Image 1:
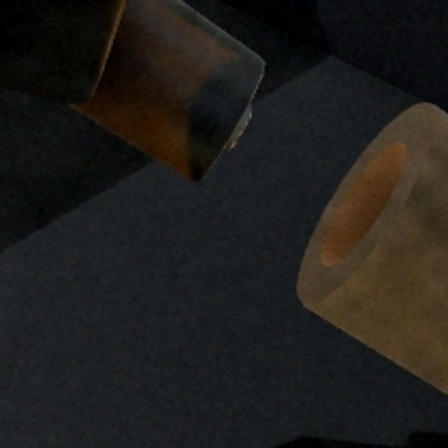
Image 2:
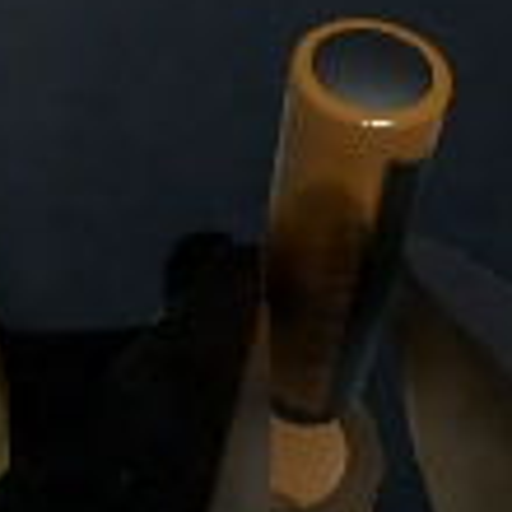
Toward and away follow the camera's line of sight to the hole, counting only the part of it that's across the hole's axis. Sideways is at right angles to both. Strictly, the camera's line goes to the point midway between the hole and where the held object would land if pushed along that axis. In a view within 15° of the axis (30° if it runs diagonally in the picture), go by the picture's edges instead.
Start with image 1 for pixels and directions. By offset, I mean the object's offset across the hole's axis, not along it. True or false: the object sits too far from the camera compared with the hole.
True

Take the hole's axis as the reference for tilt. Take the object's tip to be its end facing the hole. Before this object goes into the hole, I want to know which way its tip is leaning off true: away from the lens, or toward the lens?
Toward the lens

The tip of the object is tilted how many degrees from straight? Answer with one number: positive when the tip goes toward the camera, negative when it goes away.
+2°

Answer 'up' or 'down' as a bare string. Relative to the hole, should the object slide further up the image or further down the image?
up

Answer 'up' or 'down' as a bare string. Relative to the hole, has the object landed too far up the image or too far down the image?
down

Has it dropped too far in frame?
Yes
